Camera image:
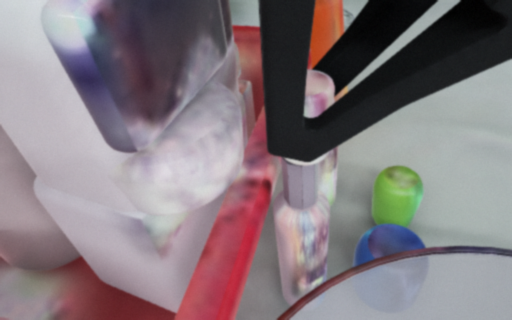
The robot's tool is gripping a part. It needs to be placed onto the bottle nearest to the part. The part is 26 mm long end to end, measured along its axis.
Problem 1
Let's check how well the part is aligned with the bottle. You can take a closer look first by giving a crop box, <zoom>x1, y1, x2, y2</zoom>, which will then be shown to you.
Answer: <zoom>210, 50, 350, 190</zoom>
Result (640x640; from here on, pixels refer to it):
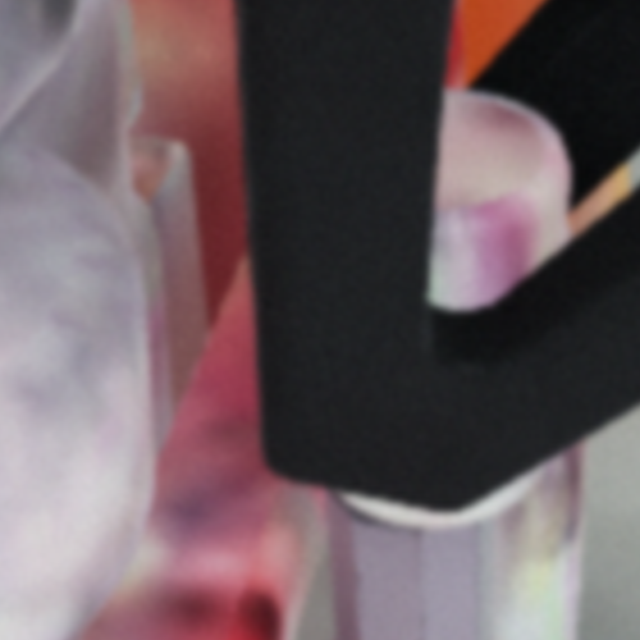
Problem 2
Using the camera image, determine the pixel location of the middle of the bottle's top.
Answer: (409, 473)
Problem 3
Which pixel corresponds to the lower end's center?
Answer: (430, 454)
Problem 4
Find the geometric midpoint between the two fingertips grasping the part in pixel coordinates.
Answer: (348, 390)
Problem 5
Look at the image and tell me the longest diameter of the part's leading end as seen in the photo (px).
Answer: 230
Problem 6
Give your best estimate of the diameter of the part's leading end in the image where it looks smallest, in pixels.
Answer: 153
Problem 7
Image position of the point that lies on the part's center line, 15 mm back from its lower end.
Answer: (433, 289)
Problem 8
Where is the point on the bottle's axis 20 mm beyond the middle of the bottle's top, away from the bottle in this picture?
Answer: (402, 255)
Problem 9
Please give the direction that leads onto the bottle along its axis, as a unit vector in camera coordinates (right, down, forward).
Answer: [0.10, 0.72, 0.69]
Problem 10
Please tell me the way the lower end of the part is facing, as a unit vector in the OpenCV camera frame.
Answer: [0.07, 0.72, 0.69]
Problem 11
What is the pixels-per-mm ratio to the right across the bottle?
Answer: 13.4
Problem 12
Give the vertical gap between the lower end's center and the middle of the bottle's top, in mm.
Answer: 2.6
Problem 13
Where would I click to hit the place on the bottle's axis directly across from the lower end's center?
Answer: (408, 447)
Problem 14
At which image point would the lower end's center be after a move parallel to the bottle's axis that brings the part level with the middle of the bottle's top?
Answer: (430, 480)
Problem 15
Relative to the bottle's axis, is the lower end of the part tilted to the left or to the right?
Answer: left
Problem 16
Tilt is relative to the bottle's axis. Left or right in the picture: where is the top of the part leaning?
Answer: Right
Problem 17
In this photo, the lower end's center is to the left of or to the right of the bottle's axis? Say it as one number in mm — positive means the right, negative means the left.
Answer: 1.6
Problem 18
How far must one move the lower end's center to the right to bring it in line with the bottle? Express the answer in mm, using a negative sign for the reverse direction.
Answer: -1.6
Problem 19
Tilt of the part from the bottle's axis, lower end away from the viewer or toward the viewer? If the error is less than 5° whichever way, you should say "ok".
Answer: ok
